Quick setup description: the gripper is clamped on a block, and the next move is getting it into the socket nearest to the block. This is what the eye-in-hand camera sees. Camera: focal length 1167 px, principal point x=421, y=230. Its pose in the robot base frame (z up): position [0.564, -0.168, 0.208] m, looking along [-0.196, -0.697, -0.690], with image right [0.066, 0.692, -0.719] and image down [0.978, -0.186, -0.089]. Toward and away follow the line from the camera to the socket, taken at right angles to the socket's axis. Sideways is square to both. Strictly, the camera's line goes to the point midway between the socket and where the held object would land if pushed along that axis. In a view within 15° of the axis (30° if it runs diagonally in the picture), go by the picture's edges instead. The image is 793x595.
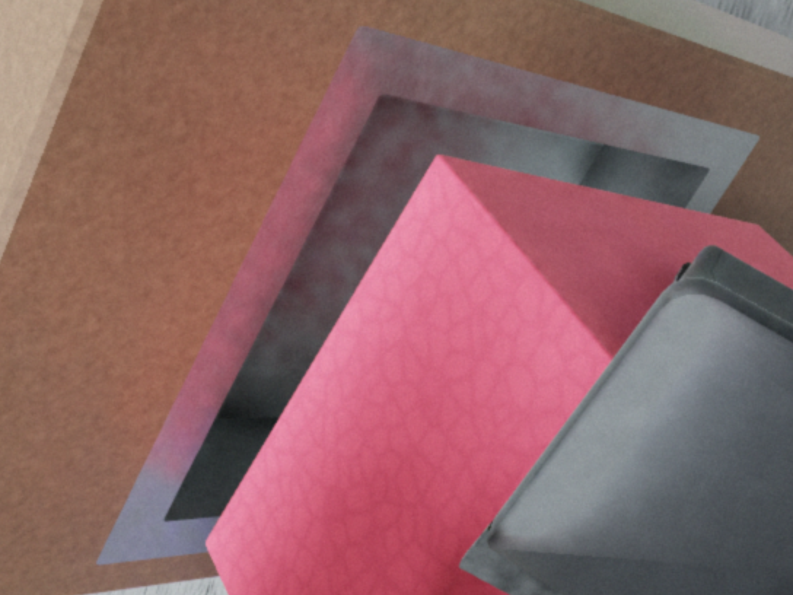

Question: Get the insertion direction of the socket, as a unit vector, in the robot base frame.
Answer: [-0.72, -0.70, 0.00]

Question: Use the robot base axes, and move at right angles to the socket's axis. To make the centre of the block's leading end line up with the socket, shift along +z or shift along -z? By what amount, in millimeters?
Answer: -z, 0.1 mm

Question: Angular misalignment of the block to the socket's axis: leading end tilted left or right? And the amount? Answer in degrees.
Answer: right, 4°

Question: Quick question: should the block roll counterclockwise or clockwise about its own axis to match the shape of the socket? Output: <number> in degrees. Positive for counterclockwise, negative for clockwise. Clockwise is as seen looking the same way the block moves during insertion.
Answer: 0

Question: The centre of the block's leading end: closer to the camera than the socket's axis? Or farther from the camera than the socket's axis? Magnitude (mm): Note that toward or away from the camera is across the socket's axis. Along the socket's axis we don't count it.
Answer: closer, 0.4 mm

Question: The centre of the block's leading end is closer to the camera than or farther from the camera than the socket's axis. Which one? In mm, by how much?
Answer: closer, 0.4 mm

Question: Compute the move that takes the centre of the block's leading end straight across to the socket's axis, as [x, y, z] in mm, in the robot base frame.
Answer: [0.4, -0.4, -0.1]

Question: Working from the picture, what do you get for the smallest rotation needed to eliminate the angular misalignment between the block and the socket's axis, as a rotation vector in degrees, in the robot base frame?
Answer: [-2, 2, 3]

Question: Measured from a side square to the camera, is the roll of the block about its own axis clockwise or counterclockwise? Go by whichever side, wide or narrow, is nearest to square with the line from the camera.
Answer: counterclockwise
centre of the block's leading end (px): x=495, y=374
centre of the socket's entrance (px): x=455, y=333
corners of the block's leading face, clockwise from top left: x=435, y=151, x=758, y=223, x=534, y=520, x=202, y=542
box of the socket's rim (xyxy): [162, 93, 710, 521]
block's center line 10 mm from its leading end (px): x=537, y=430
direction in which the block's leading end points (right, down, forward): [-0.47, -0.61, 0.64]
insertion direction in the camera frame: [-0.53, -0.57, 0.63]
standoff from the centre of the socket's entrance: 9.2 mm
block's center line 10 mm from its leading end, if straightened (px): x=542, y=426
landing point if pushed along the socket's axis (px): x=456, y=329
